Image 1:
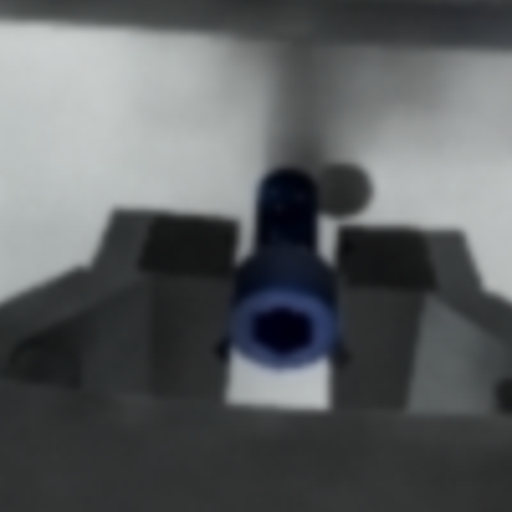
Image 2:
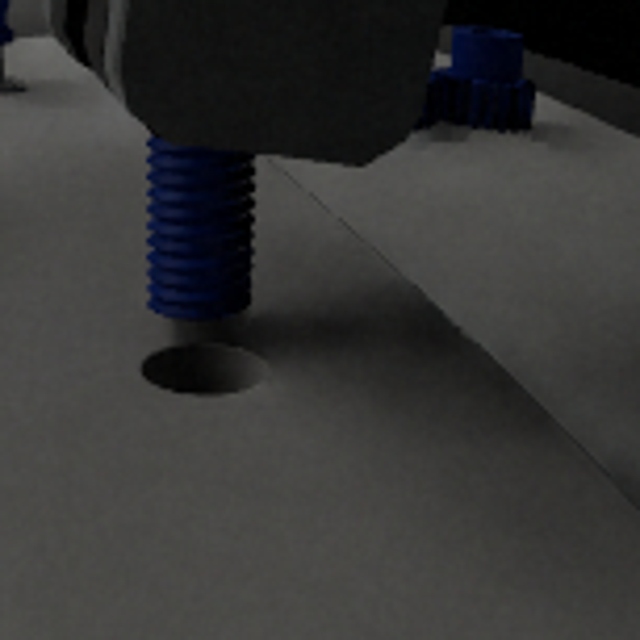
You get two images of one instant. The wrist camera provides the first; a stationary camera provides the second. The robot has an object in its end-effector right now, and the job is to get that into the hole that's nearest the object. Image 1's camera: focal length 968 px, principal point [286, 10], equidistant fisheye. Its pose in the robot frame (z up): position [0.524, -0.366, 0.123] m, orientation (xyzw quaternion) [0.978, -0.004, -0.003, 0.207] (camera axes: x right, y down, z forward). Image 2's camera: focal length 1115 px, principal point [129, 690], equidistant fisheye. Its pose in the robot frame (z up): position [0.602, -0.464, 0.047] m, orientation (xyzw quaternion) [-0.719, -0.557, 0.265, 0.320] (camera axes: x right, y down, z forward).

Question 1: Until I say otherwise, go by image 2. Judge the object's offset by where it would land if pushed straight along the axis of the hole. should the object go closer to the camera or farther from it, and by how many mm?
closer to the camera, 7.4 mm

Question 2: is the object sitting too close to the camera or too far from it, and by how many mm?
too far from the camera, 7.4 mm

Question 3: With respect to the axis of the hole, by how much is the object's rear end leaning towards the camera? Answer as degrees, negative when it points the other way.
-1
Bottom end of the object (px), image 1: [287, 190]
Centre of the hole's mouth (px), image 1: [340, 191]
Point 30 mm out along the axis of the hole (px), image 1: [351, 342]
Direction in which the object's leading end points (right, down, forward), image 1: [0.02, -0.39, 0.92]
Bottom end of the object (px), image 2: [199, 303]
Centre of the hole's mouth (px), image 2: [205, 367]
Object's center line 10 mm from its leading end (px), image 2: [201, 180]
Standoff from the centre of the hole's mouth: 2.1 mm
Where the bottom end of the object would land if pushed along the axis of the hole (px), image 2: [199, 328]
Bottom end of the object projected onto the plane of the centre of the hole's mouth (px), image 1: [287, 181]

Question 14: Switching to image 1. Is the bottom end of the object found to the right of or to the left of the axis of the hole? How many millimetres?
7.1 mm left

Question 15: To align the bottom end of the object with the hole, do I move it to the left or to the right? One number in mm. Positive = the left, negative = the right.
-7.1
